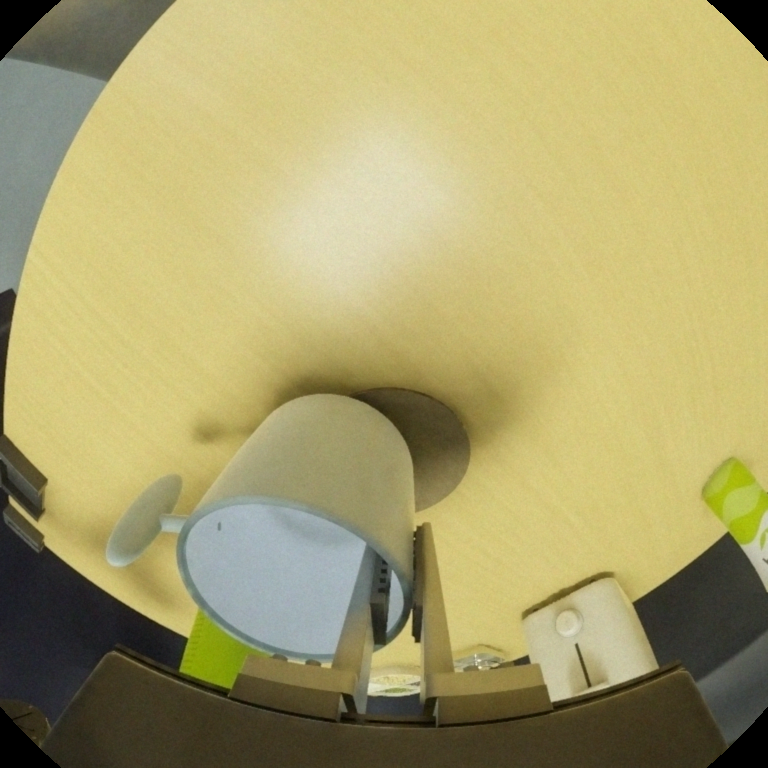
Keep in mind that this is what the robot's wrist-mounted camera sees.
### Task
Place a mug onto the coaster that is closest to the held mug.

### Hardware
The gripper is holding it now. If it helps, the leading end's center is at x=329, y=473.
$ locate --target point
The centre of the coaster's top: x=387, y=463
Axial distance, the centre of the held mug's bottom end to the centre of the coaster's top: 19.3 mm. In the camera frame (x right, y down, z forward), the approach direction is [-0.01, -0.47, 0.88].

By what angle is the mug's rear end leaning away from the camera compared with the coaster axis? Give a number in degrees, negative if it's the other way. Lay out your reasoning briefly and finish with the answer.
If it were straight, the mug would be seen about 44° from end-on
It's seen about 29° from end-on
Its rear end leans 44 - 29 = 15° closer to the camera, so its leading end points farther from the camera
=> -15
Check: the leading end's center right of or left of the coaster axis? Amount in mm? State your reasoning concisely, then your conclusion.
Leading end at x=329, y=473, coaster at x=387, y=463
Gap along the axis ≈ 19.3 mm
Pushed straight on, it lands at x=333, y=451
Its miss has a component of 54.9 px left
Scale that way ≈ 1.68 px/mm
Offset = 54.9 / 1.68 = 32.7 mm
=> 32.7 mm left
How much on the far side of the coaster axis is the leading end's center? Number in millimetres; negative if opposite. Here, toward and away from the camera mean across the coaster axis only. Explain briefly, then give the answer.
Leading end at x=329, y=473, coaster at x=387, y=463
Gap along the axis ≈ 19.3 mm
Pushed straight on, it lands at x=333, y=451
Its miss has a component of 8.8 px closer to the camera
Scale that way ≈ 1.27 px/mm
Offset = 8.8 / 1.27 = 6.9 mm
=> -6.9
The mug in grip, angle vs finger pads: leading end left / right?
left
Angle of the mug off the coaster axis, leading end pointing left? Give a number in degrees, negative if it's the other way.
-3
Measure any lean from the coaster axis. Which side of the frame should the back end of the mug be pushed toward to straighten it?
Right
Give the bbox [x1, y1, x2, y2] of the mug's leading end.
[252, 394, 412, 538]
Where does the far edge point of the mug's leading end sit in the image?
x=327, y=537
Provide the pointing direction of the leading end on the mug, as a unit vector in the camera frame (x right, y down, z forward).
[0.01, -0.21, 0.98]
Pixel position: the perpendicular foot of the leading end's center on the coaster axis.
x=388, y=486
